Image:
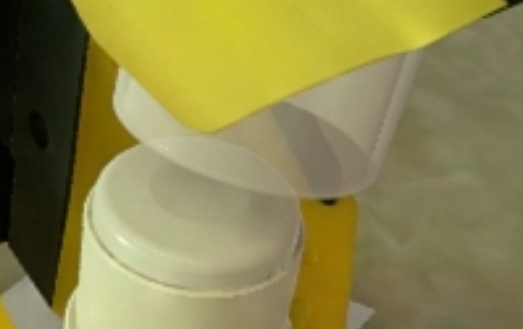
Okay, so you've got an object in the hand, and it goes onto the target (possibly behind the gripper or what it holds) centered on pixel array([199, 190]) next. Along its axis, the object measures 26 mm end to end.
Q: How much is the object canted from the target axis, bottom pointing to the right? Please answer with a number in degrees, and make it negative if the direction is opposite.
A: -6.3
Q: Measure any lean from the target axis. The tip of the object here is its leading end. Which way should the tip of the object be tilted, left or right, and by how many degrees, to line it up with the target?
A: Right, 6.3 degrees
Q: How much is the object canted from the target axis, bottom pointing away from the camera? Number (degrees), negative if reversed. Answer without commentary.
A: -14.3
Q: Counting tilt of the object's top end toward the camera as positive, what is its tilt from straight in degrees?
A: -14.3°
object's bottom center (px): [247, 134]
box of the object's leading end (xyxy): [112, 76, 377, 200]
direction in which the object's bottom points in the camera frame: [-0.25, 0.81, 0.52]
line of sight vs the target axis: 51.3 degrees
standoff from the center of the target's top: 8 mm
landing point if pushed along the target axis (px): [235, 199]
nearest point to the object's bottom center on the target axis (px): [209, 124]
